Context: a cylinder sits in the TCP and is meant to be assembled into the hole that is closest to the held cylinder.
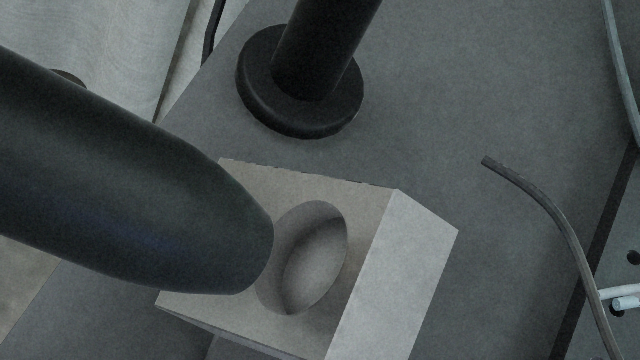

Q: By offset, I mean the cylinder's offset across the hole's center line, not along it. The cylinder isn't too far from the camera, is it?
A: Yes, it is.
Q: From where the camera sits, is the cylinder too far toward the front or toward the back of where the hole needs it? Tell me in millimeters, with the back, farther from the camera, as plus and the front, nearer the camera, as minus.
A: +4.8 mm
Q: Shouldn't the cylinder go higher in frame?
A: Yes
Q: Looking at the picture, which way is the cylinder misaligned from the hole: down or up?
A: Down
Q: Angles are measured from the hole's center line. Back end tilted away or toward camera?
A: away
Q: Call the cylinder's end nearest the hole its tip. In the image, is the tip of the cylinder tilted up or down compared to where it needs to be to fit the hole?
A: up
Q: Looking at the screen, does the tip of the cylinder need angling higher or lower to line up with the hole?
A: Lower
